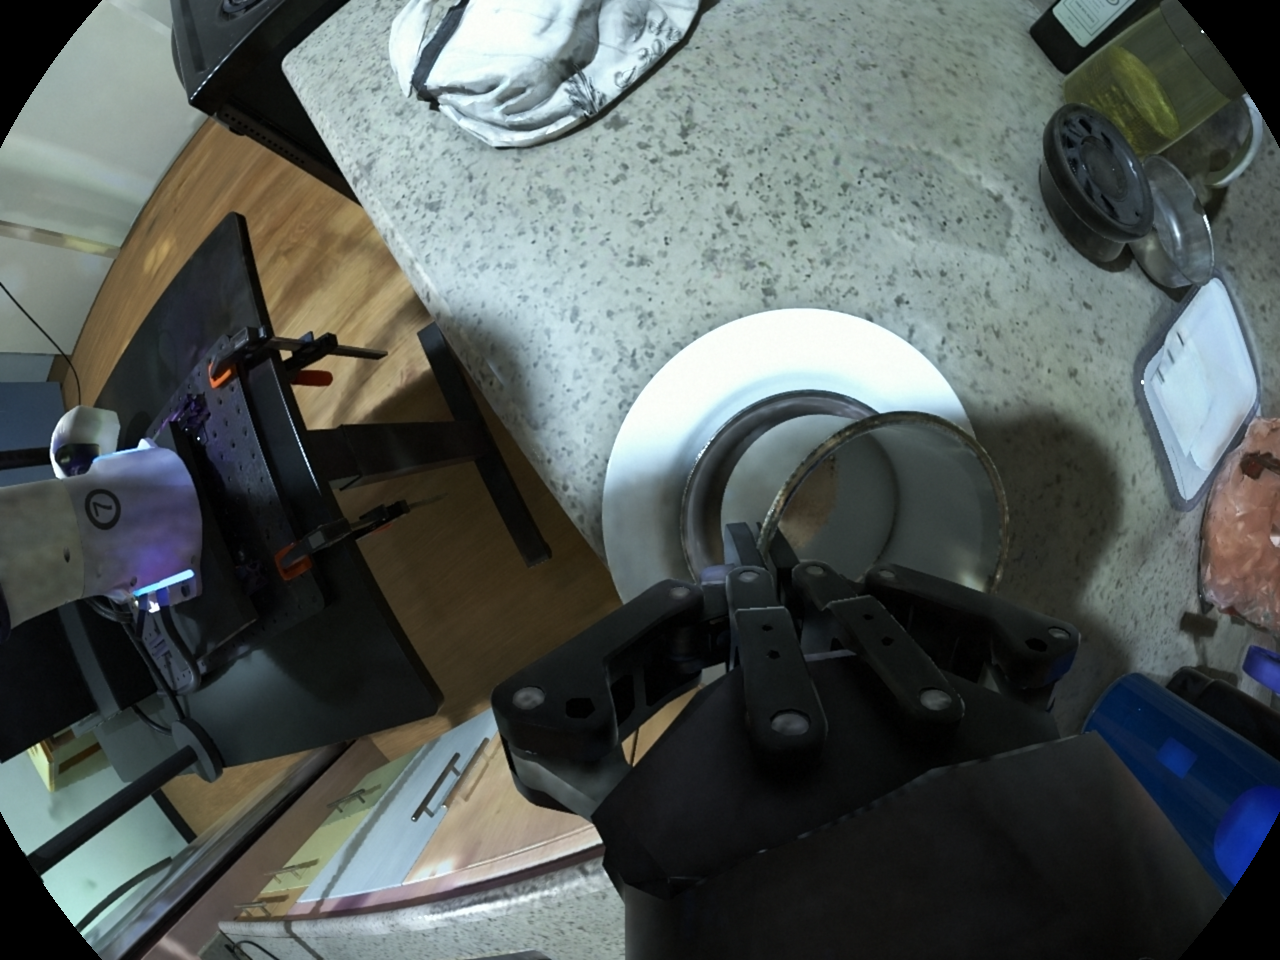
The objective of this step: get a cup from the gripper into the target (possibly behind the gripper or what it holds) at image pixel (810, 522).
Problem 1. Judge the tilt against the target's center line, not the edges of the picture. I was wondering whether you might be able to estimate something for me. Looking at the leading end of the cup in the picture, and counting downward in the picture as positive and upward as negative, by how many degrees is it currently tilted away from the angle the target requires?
-3°
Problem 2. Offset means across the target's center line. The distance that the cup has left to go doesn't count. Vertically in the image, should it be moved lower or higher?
Lower
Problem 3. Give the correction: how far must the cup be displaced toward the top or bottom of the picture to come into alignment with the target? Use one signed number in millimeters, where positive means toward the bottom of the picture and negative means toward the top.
+7.8 mm
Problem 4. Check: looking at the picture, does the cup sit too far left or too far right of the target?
Too far left
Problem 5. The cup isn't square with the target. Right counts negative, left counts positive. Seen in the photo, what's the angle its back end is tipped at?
-7°
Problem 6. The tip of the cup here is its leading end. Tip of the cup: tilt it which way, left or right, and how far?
7° to the right
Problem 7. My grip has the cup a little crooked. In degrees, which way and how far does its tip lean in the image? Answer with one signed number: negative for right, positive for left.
7°
